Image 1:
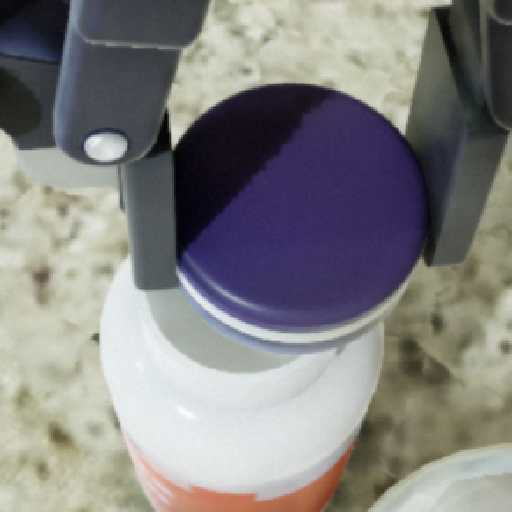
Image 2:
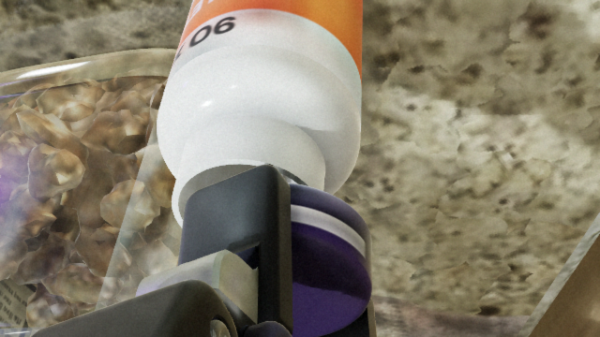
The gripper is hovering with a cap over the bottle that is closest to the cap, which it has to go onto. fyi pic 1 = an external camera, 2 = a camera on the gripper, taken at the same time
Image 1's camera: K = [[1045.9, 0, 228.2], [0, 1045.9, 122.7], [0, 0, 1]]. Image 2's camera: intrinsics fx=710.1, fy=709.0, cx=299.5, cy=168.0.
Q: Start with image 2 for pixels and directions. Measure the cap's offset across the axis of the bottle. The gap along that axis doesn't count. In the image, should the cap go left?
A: Yes
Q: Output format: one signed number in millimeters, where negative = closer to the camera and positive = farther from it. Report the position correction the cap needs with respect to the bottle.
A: -3.8
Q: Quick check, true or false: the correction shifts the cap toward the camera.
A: True
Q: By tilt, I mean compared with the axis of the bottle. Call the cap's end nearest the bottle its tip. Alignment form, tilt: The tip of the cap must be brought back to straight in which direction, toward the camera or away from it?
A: The tip must be brought back 2° away from the camera.
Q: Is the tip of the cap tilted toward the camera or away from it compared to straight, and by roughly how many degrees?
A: Toward the camera, 2°
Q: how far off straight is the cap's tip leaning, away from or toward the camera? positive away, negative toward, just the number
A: -2°
